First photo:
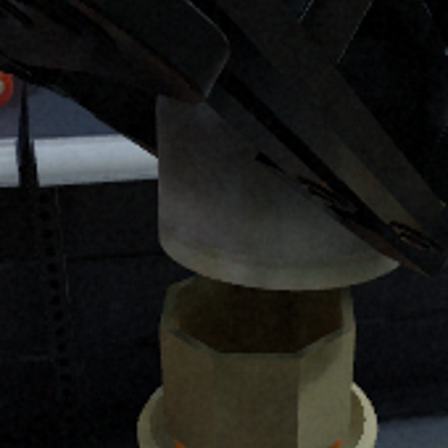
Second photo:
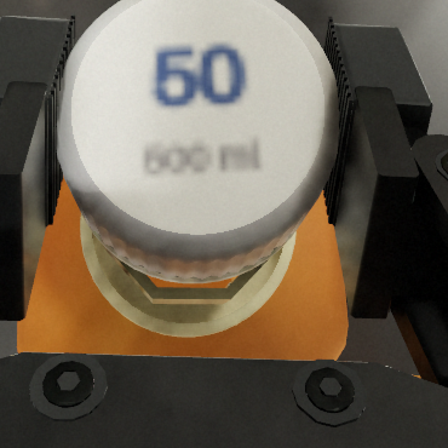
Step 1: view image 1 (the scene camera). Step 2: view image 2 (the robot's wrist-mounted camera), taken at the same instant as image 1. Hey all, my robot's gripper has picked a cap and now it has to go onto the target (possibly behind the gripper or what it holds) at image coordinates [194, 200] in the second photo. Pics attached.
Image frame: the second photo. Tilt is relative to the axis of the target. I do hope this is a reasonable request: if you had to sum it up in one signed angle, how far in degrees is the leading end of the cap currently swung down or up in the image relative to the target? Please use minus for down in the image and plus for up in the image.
-3.2°
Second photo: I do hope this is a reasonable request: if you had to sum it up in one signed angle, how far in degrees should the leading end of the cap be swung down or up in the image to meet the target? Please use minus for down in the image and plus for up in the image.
+3.2°
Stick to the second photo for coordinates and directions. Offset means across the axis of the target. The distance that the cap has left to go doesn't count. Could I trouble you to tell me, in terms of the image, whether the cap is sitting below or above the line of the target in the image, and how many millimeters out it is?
Above, 5.1 mm
